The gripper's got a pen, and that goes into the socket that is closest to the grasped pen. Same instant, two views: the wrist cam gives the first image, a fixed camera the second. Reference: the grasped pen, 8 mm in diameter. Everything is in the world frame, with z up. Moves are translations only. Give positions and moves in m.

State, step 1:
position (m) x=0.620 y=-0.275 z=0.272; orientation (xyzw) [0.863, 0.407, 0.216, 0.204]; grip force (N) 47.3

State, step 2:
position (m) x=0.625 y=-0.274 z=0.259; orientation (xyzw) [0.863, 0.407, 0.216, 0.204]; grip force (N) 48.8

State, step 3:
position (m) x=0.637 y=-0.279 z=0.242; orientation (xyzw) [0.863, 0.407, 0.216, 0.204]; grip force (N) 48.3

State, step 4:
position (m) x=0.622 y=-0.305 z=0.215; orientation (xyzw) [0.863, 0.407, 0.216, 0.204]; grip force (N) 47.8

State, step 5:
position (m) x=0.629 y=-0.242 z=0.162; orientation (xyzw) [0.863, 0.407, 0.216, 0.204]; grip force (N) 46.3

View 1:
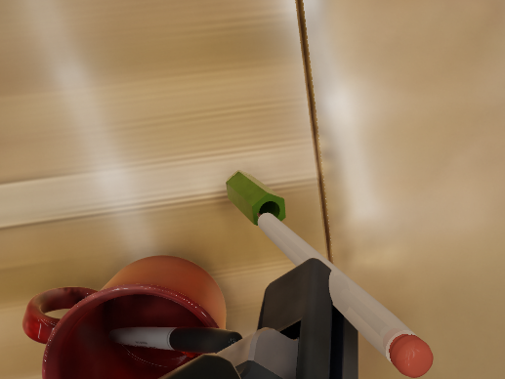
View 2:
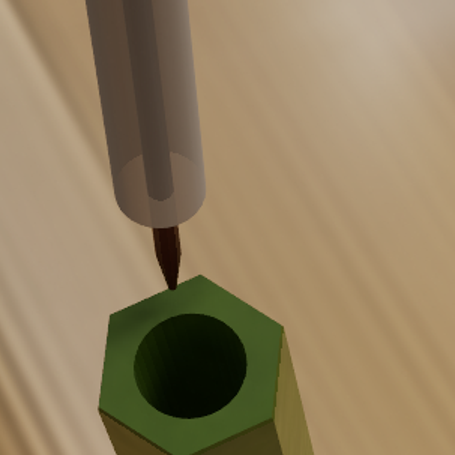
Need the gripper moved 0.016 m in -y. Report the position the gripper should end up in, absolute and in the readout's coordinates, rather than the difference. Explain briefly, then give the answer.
Now at x=0.629 y=-0.242 z=0.162
Move by x=0.000 y=-0.016 z=0.000
x: 0.629 + 0.000 = 0.629
y: -0.242 - 0.016 = -0.258
z: 0.162 + 0.000 = 0.162
Final answer: x=0.629 y=-0.258 z=0.162
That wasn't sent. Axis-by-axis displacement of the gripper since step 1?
x=0.009 y=0.033 z=-0.110
